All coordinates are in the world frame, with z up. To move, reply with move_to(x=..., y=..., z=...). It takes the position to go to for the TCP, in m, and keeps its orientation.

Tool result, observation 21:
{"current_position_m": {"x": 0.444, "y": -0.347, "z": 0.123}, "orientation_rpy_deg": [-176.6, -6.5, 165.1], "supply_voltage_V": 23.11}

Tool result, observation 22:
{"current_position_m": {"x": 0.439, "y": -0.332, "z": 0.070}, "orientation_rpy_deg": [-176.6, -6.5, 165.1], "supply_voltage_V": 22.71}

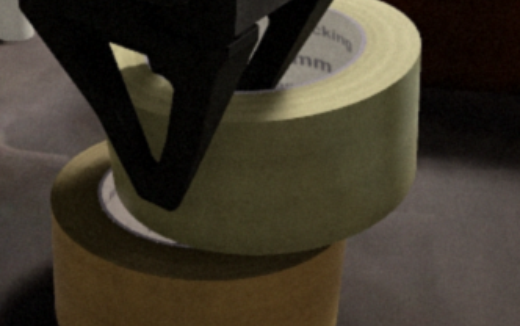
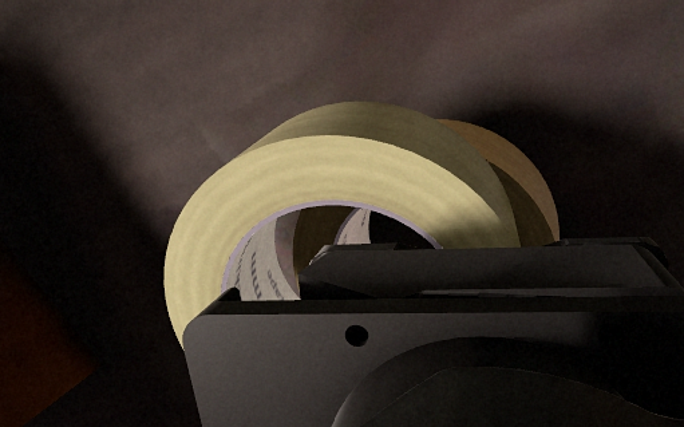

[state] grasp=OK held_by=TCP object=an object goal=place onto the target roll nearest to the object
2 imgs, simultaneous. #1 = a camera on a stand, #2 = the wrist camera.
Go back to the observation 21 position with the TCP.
move_to(x=0.444, y=-0.347, z=0.123)
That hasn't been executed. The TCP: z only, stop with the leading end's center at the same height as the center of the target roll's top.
move_to(x=0.439, y=-0.332, z=0.057)
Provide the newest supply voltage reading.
22.71 V
